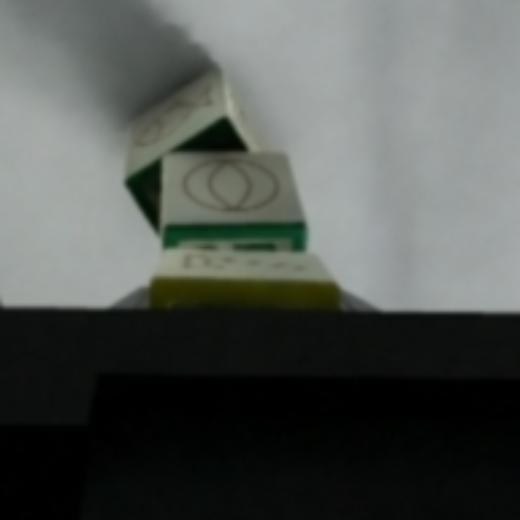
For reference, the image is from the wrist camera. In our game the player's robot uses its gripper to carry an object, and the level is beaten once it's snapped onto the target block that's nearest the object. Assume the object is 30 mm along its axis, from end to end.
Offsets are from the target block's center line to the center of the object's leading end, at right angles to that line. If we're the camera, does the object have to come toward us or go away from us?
away from us

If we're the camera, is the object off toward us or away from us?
toward us

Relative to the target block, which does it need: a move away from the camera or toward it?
away

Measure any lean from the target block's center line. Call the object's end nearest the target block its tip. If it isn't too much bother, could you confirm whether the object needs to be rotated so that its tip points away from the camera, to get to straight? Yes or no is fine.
No
